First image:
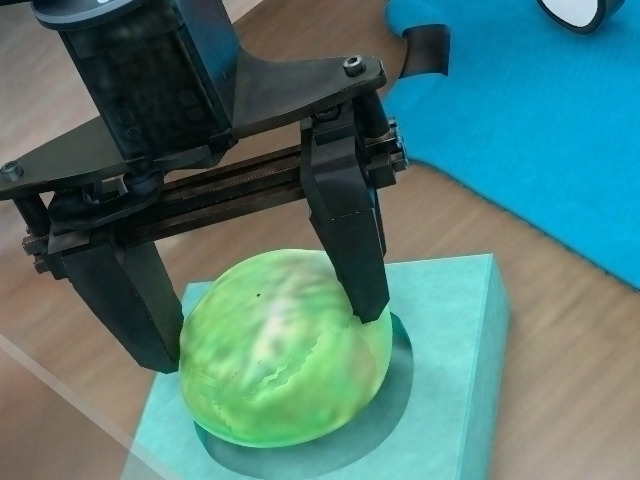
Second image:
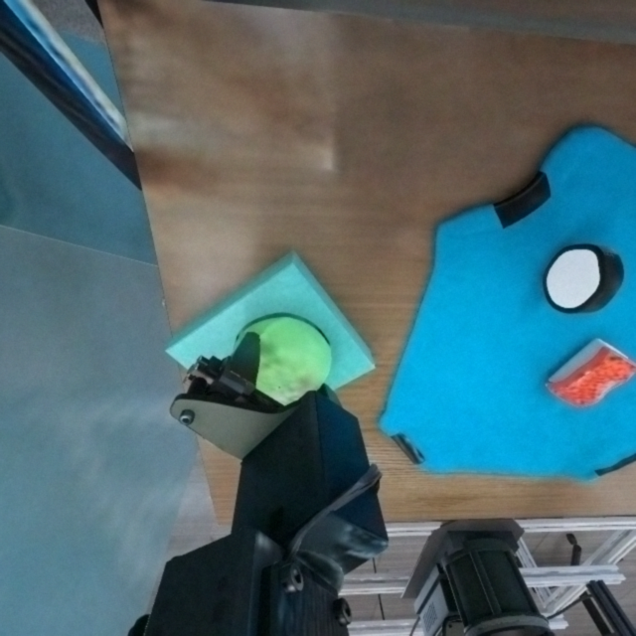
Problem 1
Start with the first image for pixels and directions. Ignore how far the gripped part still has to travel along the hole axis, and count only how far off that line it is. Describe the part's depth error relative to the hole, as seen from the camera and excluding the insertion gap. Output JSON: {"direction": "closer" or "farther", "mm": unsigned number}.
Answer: {"direction": "farther", "mm": 3.6}
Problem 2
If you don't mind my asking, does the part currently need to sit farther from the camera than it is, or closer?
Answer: closer
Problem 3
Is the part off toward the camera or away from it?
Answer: away
